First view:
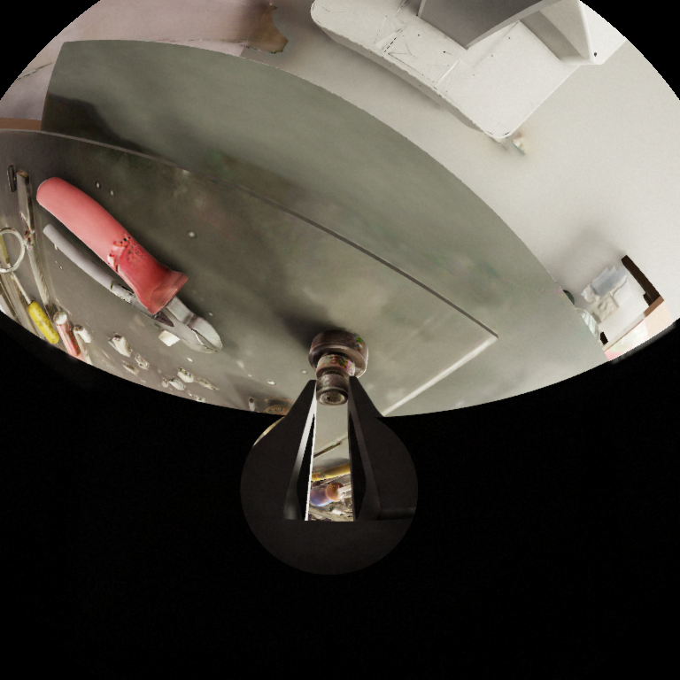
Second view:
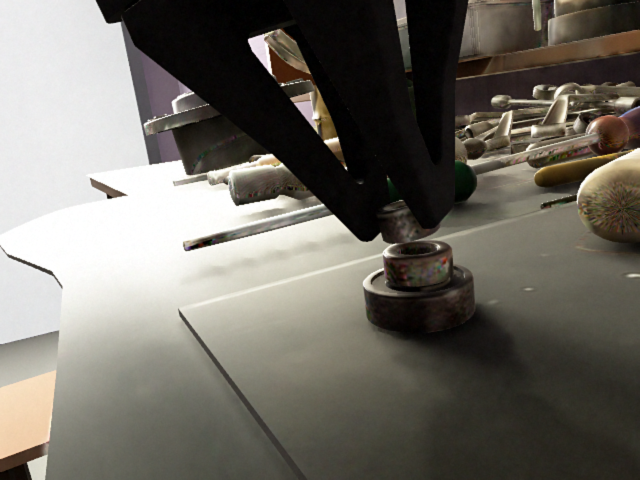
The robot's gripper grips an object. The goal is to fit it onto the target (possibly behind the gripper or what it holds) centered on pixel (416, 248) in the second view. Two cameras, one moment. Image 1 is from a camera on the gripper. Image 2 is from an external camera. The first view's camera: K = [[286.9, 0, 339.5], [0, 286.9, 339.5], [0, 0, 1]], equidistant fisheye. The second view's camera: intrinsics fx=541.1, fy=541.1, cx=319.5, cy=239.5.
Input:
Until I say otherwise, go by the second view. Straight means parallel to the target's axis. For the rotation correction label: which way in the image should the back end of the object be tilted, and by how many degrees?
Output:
Right, 9.2°
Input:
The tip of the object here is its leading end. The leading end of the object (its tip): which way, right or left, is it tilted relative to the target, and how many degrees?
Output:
Right, 9.2°
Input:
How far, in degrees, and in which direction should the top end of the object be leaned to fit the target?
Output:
9.2° to the right
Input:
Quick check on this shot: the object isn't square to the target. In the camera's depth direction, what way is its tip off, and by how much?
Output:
Toward the camera, 2.4°
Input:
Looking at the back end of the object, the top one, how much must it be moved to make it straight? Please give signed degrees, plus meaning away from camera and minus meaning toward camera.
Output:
-2.4°
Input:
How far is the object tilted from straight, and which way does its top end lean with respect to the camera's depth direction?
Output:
2.4 degrees, top end away from the camera
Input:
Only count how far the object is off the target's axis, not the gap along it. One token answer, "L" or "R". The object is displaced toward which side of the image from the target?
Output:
L
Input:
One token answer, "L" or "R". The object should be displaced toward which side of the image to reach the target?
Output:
R
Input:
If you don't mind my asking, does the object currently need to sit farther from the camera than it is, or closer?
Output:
farther
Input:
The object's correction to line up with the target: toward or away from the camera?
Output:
Away
